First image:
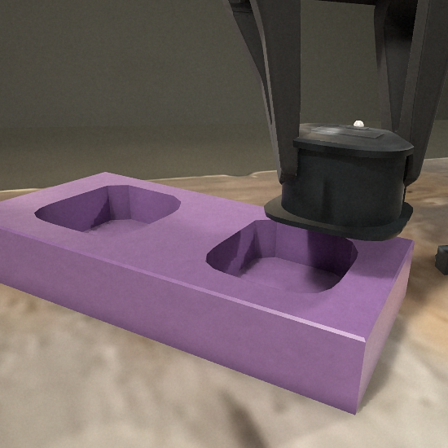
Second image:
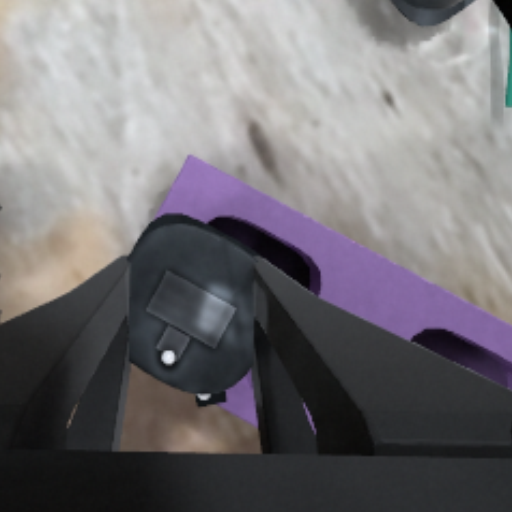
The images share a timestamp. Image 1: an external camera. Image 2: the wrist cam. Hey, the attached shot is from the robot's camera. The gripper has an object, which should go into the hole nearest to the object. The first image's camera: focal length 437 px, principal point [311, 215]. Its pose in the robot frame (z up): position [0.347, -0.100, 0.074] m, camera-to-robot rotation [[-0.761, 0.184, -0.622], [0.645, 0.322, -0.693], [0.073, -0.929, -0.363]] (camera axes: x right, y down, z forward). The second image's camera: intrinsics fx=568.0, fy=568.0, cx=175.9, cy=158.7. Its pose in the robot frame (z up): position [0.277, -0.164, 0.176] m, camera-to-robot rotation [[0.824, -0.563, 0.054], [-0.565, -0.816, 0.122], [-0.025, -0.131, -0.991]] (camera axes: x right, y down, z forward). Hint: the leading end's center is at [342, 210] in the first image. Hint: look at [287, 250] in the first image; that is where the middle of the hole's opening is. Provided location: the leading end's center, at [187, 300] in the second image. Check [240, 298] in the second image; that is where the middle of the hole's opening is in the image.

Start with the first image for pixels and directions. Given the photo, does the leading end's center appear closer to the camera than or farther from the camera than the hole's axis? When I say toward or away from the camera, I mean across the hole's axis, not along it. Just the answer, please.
farther

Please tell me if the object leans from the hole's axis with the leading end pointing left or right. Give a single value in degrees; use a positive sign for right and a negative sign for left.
0

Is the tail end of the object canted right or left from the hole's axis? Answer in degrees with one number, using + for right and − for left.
0

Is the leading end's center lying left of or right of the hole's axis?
right

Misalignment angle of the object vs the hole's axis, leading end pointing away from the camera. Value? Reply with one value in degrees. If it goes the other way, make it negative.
-2

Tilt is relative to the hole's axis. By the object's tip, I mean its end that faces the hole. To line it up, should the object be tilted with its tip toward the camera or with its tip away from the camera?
Tilt it 2° with its tip away from the camera.

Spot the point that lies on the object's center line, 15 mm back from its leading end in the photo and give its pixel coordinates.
[347, 155]

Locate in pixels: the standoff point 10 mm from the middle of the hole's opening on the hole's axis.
[289, 217]

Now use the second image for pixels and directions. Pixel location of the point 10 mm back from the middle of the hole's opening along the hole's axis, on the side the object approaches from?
[243, 302]

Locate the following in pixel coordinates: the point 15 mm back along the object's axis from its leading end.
[187, 311]

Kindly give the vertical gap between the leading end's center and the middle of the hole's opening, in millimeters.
12.9

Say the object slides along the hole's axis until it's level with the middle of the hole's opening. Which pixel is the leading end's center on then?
[188, 295]

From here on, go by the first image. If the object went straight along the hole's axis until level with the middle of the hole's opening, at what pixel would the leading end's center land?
[337, 253]
